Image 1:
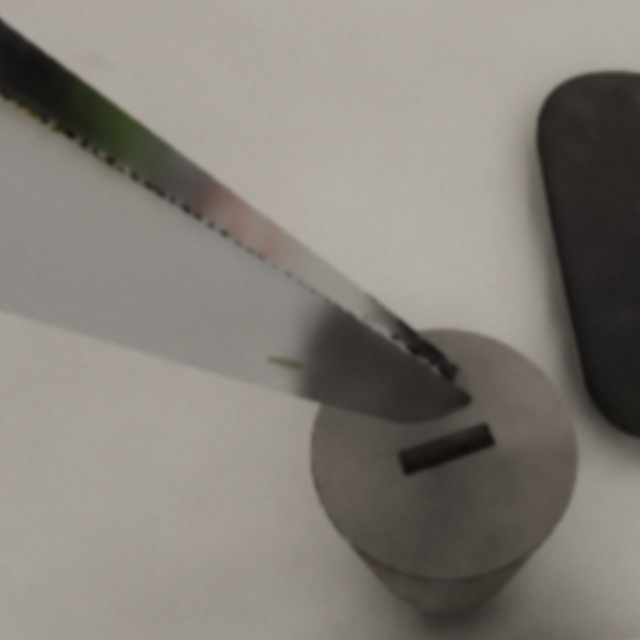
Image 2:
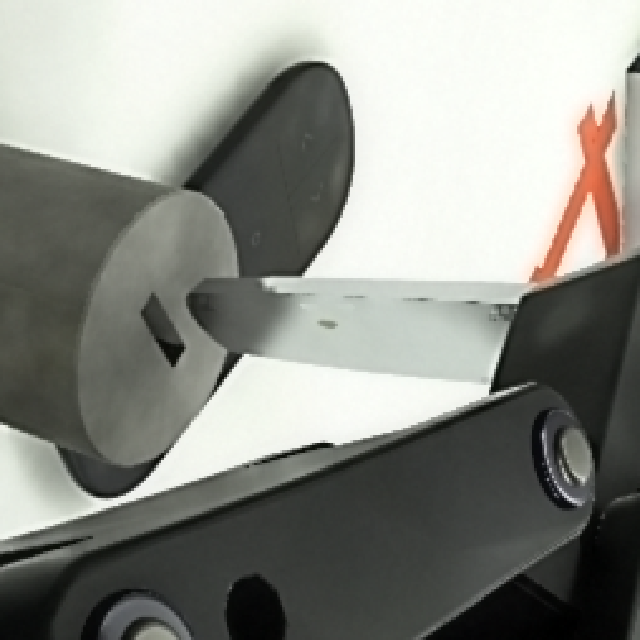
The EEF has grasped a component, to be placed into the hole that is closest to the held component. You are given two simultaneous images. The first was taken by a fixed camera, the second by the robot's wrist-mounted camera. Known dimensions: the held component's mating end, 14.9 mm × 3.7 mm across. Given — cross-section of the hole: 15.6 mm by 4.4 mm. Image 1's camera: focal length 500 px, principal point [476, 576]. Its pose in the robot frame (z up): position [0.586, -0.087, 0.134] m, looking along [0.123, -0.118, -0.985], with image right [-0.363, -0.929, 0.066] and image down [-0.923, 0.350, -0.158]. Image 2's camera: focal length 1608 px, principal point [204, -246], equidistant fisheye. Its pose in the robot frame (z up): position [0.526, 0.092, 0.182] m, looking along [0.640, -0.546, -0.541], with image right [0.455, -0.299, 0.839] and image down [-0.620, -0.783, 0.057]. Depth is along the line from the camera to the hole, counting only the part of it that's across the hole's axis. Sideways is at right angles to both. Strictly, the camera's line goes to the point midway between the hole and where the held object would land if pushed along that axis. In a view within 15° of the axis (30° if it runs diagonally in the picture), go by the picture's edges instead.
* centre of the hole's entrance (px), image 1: [446, 448]
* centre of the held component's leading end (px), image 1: [444, 405]
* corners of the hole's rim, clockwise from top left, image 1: [396, 452], [486, 421], [496, 445], [405, 476]
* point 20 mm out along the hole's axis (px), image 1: [447, 381]
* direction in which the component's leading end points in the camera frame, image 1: [0.34, -0.14, 0.93]
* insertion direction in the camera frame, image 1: [-0.07, 0.16, 0.99]
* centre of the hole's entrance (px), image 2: [163, 330]
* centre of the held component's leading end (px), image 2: [203, 314]
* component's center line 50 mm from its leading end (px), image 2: [418, 328]
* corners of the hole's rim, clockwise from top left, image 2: [153, 290], [186, 346], [173, 369], [139, 314]
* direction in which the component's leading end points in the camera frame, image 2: [-0.54, 0.24, 0.81]
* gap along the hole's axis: 3.7 mm
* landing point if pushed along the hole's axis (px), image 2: [183, 308]
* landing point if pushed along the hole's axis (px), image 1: [444, 416]

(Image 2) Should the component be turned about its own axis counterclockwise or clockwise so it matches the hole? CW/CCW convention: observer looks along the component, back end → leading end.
counterclockwise

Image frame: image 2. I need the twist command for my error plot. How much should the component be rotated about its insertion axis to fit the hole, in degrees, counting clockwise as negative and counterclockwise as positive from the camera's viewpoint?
9°

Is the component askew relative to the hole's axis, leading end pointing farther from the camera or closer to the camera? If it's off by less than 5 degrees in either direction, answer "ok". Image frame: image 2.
farther

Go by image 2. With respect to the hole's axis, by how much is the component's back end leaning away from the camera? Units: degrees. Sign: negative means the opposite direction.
-28

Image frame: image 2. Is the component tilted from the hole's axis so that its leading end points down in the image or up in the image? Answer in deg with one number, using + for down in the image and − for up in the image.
6

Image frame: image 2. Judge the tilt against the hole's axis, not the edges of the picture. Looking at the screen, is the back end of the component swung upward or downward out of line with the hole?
upward

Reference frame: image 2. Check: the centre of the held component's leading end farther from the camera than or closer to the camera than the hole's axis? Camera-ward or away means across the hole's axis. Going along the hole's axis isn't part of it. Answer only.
farther

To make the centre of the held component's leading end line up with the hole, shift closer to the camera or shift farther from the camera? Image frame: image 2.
closer
